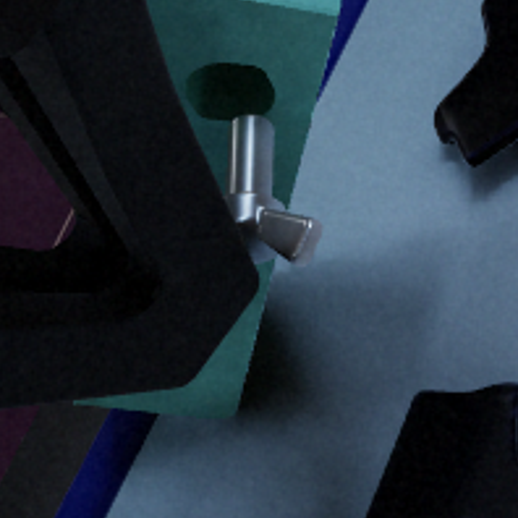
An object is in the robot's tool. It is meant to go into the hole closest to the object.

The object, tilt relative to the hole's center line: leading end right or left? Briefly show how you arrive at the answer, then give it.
Leading end at [251, 124]
20 mm back along its center line: [246, 273]
If it were straight, that would be at [233, 266]
The difference has a component of 13.0 px right
At about 9.9 px/mm, that's 13.0 / 9.9 = 1.3 mm
Its tail end leans asin(1.3 / 20) = 4° that way, so its leading end points left
So: left
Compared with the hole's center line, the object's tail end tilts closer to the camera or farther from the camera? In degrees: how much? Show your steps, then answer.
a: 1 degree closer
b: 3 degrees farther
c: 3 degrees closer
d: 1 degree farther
If it were straight, the object would be seen about 49° from end-on
It's seen about 52° from end-on
Its tail end leans 52 - 49 = 3° farther from the camera, so its leading end points closer to the camera
So: b
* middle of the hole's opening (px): [230, 92]
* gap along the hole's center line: 4.7 mm
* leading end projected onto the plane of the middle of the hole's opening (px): [254, 94]
